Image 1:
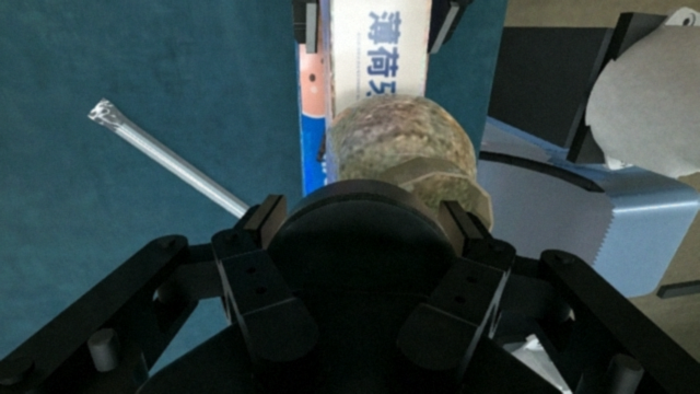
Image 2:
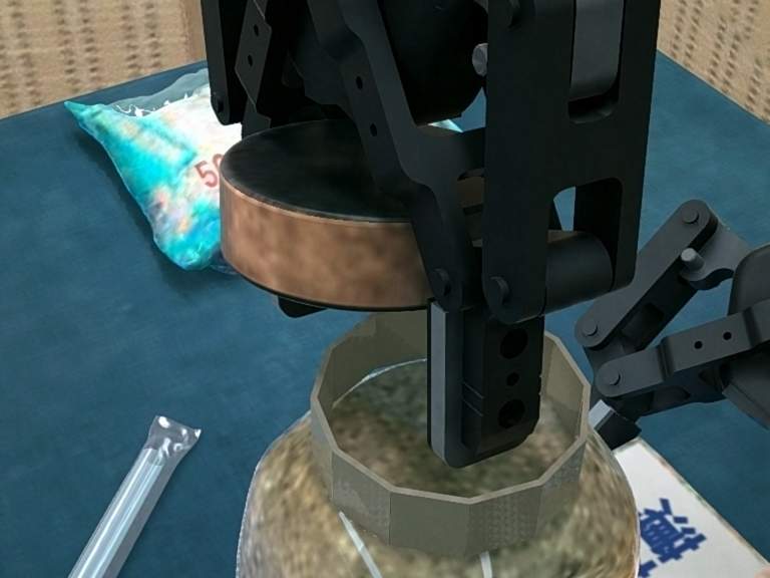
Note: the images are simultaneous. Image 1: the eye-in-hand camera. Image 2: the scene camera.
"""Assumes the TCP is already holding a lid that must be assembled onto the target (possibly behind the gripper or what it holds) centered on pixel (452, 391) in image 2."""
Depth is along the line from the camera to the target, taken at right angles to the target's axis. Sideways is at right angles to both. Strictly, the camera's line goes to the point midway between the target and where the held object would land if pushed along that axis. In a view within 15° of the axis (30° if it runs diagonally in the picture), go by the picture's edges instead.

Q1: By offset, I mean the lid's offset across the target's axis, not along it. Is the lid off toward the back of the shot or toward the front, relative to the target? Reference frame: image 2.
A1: Toward the back
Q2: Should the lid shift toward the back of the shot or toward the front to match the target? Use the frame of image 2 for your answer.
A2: Toward the front
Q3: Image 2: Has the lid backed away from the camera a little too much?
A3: Yes
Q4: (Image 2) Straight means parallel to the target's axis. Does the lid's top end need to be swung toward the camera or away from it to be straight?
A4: The top end needs to be swung toward the camera.
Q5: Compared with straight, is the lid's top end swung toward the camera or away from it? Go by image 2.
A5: The top end is swung away from the camera.
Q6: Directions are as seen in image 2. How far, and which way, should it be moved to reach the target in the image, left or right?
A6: 18.8 mm right
